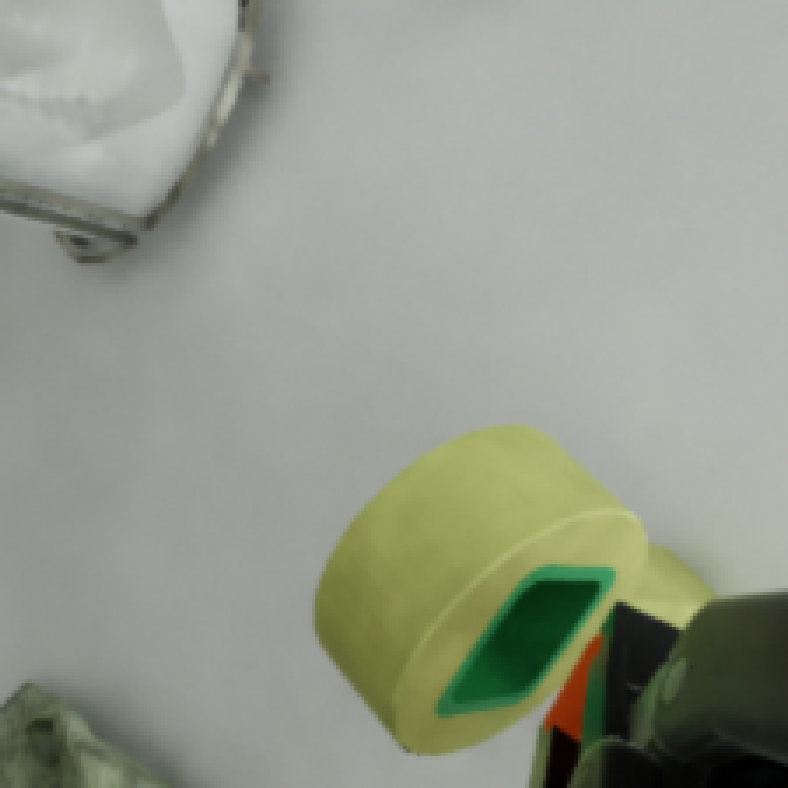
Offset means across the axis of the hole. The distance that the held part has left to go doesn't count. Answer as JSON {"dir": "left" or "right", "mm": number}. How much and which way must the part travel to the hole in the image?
{"dir": "left", "mm": 3.3}
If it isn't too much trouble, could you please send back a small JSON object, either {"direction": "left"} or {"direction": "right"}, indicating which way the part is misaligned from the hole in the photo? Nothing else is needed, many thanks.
{"direction": "right"}
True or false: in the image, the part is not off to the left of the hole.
True
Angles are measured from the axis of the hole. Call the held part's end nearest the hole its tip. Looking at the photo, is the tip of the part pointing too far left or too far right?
It's pointing too far left.
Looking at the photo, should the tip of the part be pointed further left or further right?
It should be pointed further right.
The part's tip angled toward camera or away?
toward
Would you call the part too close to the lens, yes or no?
Yes
